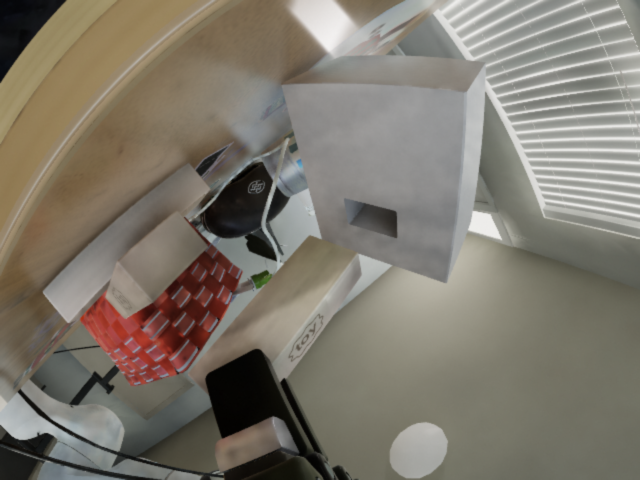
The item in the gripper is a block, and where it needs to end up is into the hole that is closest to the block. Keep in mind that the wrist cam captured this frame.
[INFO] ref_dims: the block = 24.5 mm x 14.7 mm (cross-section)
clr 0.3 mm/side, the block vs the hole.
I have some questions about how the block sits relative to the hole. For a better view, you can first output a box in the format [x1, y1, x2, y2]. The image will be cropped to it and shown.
[180, 120, 450, 390]
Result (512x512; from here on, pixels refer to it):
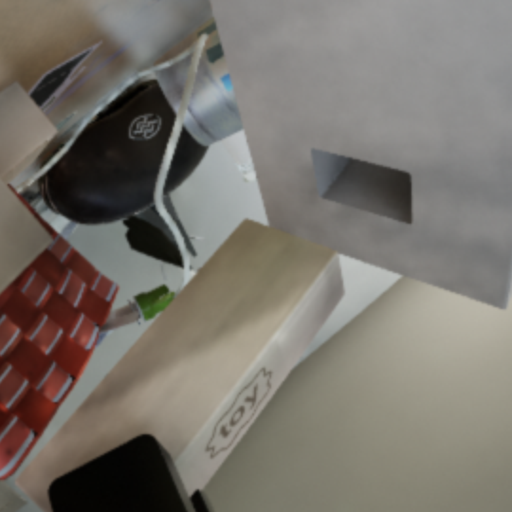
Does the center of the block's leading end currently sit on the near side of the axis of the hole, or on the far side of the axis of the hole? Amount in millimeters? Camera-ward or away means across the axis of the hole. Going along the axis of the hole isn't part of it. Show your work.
Leading end at x=295, y=255, hole at x=361, y=186
Gap along the axis ≈ 19.9 mm
Pushed straight in, it lands at x=338, y=199
Its miss has a component of 24.4 px to the far side
Scale that way ≈ 2.69 px/mm
Offset = 24.4 / 2.69 = 9.1 mm
=> far side, 9.1 mm
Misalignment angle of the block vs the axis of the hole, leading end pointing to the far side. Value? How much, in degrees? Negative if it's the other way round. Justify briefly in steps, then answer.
If it were straight, the block would be seen about 59° from end-on
It's seen about 60° from end-on
Its rear end leans 60 - 59 = 1° to the far side, so its leading end points to the near side
=> -1
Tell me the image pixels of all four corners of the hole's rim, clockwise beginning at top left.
x=310, y=147, x=410, y=173, x=412, y=224, x=319, y=197
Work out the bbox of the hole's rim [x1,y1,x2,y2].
[310, 147, 412, 224]
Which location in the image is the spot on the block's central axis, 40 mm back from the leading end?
x=183, y=394
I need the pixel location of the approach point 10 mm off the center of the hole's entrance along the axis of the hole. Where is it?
x=340, y=213
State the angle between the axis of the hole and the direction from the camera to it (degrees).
49°
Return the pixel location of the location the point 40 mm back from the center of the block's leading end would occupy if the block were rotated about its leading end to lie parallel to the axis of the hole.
x=185, y=393
